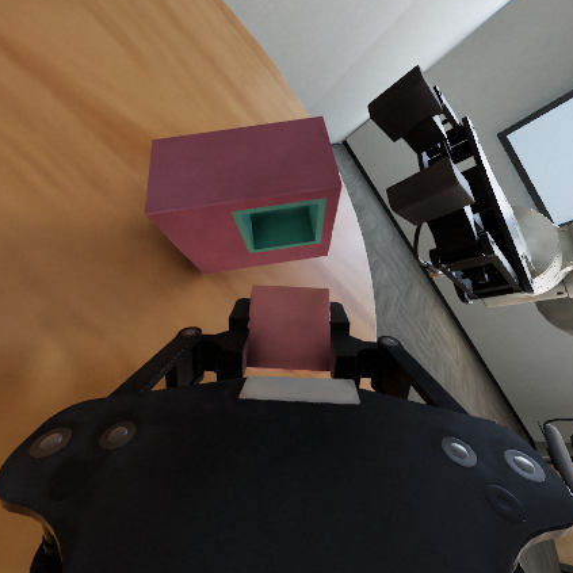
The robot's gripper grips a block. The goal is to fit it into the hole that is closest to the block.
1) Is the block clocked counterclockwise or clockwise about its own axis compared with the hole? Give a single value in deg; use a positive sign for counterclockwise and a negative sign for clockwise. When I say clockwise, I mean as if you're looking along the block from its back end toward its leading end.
-4
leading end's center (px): [289, 297]

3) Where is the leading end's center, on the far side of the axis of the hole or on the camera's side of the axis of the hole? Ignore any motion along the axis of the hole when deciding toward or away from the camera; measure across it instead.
far side
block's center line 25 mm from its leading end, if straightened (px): [298, 357]
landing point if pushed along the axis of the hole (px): [281, 236]
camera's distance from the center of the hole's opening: 12.3 cm
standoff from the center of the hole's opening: 30.8 mm

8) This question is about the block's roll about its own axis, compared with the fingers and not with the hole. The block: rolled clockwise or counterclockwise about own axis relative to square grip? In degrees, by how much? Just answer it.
0°

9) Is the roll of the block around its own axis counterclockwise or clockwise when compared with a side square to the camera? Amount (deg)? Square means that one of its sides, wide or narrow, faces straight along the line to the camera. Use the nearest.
clockwise, 1°

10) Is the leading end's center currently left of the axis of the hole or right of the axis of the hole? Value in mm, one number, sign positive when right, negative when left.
-1.1
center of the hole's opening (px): [282, 229]

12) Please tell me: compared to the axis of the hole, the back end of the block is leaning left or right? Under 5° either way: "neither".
left

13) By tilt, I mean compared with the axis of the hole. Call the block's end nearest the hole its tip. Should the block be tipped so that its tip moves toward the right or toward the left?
Its tip should move toward the left.
